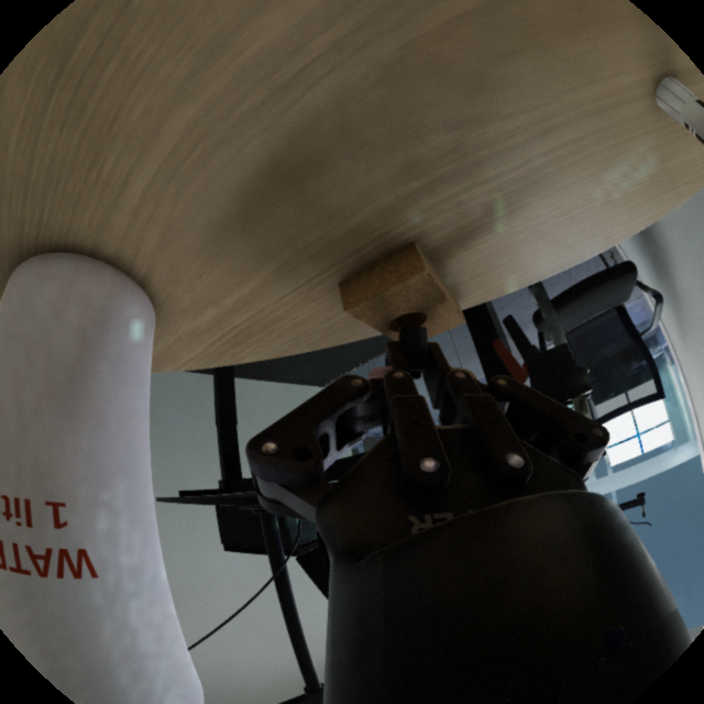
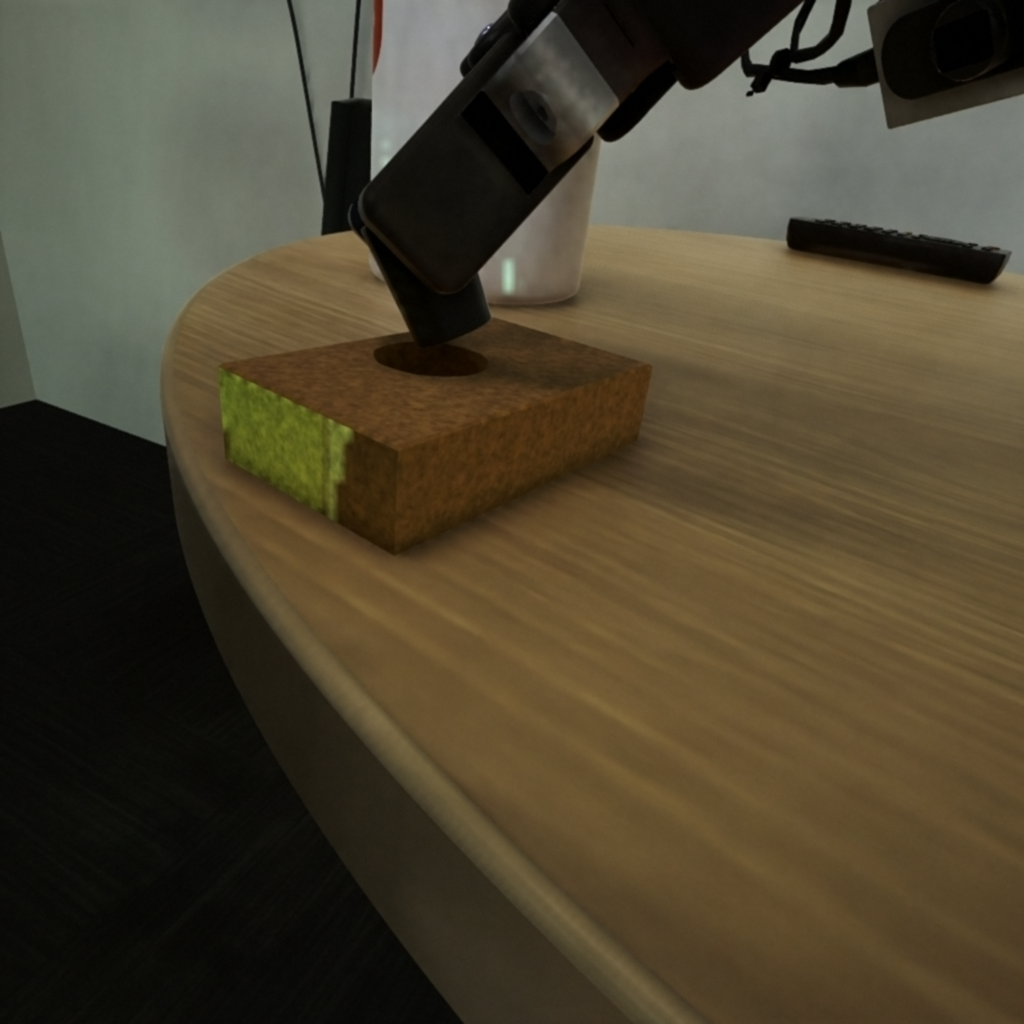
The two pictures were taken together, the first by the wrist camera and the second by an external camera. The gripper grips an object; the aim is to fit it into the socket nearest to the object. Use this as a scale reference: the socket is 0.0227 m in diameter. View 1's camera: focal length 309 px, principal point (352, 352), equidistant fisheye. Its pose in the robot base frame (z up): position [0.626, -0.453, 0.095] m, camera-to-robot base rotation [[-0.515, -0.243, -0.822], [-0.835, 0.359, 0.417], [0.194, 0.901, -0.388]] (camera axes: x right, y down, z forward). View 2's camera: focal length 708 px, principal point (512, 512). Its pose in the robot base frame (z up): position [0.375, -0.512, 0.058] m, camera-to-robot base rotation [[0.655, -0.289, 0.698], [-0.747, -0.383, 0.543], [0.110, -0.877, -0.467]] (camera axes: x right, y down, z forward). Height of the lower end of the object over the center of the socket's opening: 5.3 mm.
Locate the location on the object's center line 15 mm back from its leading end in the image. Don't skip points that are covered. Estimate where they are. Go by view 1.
(412, 354)
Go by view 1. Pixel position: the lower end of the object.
(412, 327)
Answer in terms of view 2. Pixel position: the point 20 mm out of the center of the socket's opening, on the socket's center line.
(438, 251)
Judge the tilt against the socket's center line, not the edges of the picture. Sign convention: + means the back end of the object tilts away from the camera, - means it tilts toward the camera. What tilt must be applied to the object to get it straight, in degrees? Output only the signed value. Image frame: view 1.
-20.5
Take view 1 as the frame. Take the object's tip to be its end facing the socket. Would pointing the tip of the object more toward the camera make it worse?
Yes
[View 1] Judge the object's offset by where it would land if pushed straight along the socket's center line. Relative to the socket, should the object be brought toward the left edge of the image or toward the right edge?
It should be brought toward the left edge.
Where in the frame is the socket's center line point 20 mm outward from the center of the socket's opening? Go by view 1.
(417, 354)
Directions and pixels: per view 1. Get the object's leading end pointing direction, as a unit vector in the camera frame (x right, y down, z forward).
[0.01, -1.00, -0.02]
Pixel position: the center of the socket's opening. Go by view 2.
(432, 358)
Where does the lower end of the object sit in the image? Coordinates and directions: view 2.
(454, 333)
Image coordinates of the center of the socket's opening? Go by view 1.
(408, 322)
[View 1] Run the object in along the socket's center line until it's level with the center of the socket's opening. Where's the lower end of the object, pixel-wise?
(410, 319)
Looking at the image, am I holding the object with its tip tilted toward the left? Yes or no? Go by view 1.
No
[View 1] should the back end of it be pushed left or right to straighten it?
right
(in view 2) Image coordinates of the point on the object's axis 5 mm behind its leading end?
(444, 308)
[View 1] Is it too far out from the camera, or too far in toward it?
Too far in toward the camera, 3.6 mm.
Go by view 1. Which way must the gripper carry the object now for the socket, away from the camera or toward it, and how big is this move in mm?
Away from the camera, 3.6 mm.
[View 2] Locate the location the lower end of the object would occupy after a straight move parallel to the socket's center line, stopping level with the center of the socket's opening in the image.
(452, 359)
